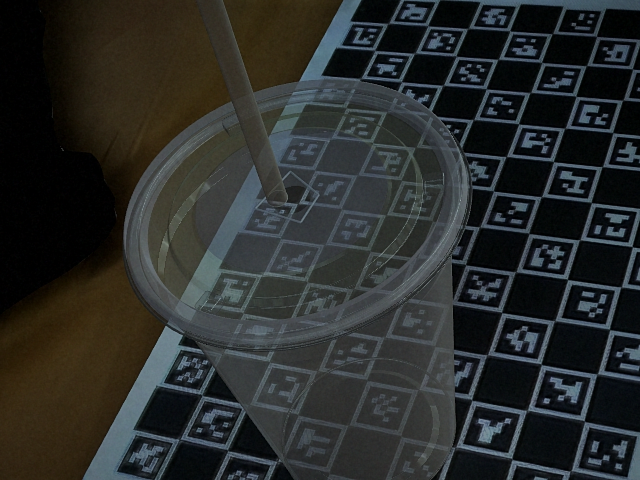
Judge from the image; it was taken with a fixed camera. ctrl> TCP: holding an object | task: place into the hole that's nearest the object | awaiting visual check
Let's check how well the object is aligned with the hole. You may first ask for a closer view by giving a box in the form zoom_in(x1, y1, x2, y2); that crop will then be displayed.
zoom_in(180, 80, 370, 270)
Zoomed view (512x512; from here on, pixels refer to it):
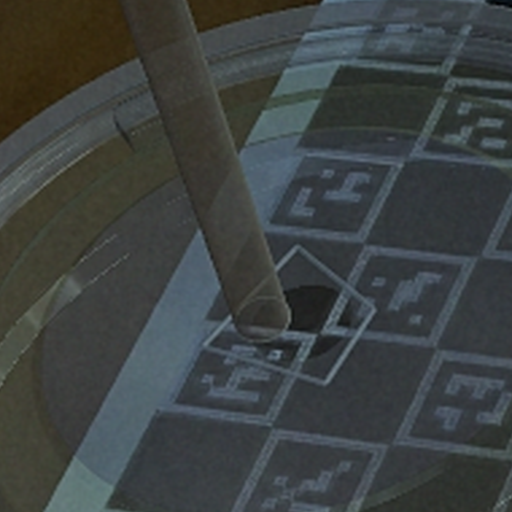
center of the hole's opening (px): (287, 314)
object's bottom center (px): (262, 320)
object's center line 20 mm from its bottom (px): (221, 200)
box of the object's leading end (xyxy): [234, 296, 291, 343]
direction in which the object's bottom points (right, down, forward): [0.17, 0.56, 0.81]
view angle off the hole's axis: 46 degrees

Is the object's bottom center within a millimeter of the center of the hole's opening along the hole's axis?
no
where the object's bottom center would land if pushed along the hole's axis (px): (271, 347)

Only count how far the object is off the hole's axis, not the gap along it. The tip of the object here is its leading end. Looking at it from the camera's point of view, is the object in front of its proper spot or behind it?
front

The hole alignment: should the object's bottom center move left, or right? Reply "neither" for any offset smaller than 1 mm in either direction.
right

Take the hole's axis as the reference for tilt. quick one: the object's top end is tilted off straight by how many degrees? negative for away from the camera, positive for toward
+7°
